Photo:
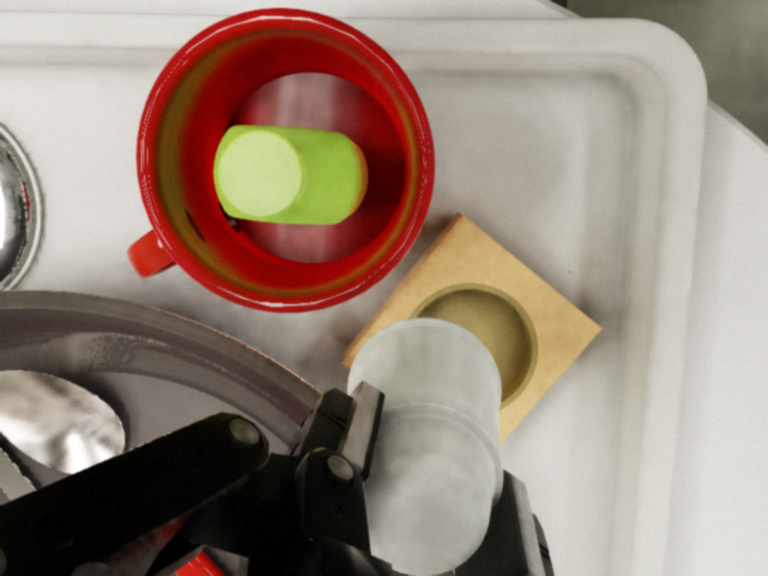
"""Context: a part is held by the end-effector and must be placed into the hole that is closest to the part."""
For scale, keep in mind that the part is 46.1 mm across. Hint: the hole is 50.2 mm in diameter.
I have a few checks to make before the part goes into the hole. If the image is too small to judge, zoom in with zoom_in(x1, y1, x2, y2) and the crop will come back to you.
zoom_in(200, 146, 630, 576)
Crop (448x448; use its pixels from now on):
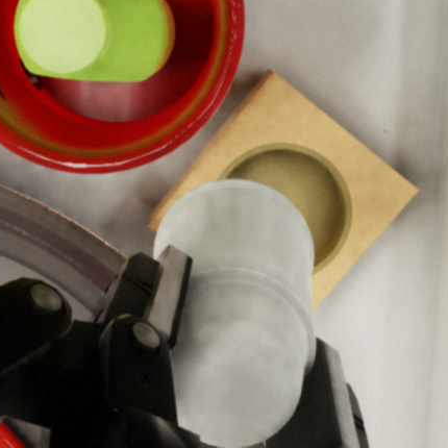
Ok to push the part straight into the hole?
Not yet. Tilt the part's back end 3° right and 6° up in the image, pivoting on its leading end. Move the part 20.8 mm right and 4.8 mm down in the image. Then push it straight in.
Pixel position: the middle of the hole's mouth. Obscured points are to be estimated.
(280, 214)
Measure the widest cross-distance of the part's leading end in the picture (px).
159 px
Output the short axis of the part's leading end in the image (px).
146 px
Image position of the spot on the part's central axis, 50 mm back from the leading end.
(230, 344)
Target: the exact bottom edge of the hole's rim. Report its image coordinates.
(278, 277)
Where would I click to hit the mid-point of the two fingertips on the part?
(227, 324)
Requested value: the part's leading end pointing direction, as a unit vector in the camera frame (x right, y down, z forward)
[0.07, -0.26, 0.96]
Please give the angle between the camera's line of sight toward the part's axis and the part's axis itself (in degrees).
24°
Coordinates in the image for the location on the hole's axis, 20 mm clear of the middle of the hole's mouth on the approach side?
(286, 228)
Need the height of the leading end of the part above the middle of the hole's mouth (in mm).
65.2 mm
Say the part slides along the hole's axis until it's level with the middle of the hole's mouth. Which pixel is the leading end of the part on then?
(225, 201)
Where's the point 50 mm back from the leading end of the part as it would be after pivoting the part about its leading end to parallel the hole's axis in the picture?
(243, 322)
